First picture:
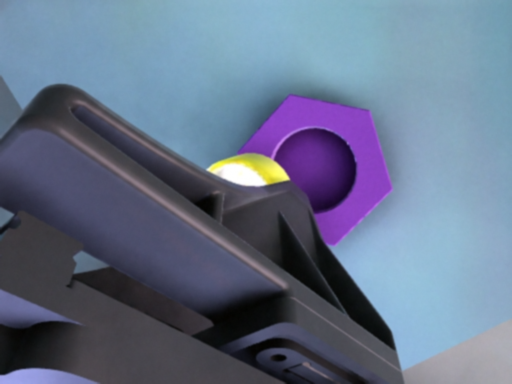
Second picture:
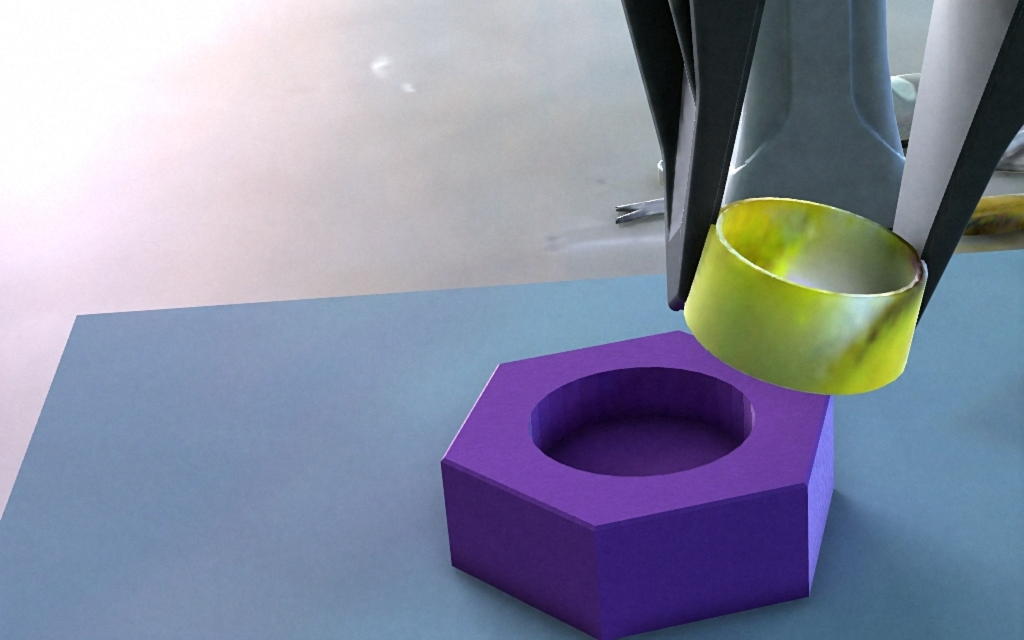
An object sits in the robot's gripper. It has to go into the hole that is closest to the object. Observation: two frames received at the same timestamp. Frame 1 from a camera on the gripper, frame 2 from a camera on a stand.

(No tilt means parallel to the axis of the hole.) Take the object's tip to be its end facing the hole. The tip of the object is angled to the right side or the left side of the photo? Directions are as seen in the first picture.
It is angled to the right side.
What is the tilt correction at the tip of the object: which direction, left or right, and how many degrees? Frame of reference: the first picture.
Left, 14°
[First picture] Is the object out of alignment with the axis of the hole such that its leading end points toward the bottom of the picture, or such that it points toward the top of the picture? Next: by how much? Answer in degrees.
Up, 5°
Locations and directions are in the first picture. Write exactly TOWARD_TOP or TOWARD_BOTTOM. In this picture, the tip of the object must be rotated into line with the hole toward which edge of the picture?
TOWARD_BOTTOM
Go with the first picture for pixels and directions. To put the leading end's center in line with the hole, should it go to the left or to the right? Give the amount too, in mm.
Right, 24.2 mm
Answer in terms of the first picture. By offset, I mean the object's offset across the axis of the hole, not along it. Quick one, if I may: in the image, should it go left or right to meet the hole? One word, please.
right
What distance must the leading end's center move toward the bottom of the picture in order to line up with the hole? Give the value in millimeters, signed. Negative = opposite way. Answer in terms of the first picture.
-11.3
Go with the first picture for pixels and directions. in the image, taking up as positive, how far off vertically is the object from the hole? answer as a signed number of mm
-11.3 mm
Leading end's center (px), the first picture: x=253, y=197
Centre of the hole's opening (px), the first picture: x=312, y=170
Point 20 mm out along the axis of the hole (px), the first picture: x=309, y=172
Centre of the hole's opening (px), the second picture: x=641, y=418
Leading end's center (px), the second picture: x=793, y=338
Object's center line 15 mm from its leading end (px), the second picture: x=815, y=260
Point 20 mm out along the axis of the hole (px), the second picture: x=635, y=316
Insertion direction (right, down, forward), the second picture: [0.08, 0.90, 0.43]
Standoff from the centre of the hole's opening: 15.5 mm
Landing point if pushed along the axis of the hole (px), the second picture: x=794, y=417
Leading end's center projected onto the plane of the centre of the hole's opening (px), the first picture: x=260, y=194
